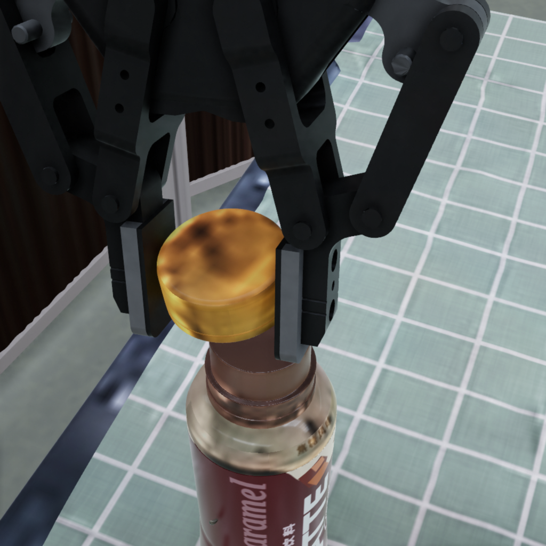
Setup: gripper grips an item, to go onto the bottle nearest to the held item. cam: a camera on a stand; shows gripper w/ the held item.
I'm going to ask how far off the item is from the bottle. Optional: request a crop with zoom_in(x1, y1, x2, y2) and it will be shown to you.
zoom_in(120, 190, 420, 490)
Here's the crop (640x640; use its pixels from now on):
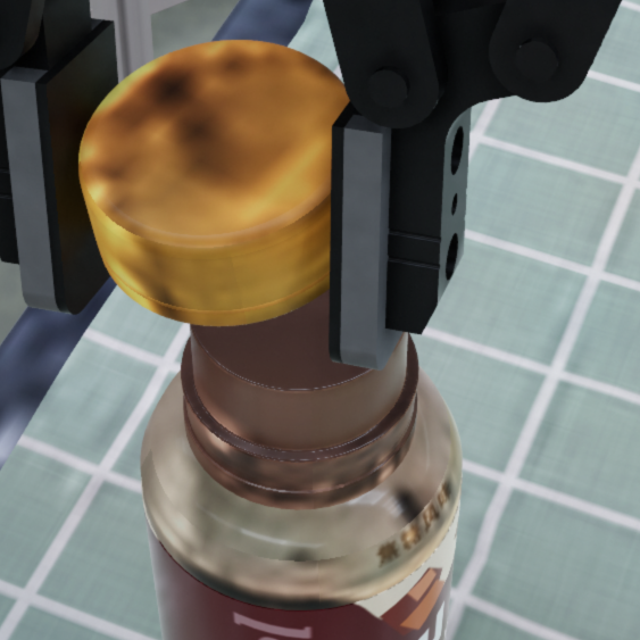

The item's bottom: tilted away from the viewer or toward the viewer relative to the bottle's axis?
Away

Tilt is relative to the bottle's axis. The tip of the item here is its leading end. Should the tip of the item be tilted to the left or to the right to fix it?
The tip should be tilted to the left.

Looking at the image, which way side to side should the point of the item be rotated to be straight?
Left

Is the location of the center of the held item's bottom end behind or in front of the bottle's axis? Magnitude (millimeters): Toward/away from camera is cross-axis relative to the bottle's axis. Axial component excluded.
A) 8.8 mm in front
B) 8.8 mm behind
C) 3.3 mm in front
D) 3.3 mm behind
A

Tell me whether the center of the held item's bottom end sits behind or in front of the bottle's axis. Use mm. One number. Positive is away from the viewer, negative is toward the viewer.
-8.8

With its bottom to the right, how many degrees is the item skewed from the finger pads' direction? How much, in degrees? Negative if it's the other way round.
0

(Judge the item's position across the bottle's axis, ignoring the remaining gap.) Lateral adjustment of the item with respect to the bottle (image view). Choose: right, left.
Right

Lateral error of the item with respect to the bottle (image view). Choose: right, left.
Left
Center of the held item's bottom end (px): (236, 214)
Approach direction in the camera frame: [-0.01, 0.71, 0.70]
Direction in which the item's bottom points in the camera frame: [0.11, 0.65, 0.75]
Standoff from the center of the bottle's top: 29.5 mm
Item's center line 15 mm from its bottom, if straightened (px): (233, 137)
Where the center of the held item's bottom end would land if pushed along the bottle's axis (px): (240, 348)
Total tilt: 8°
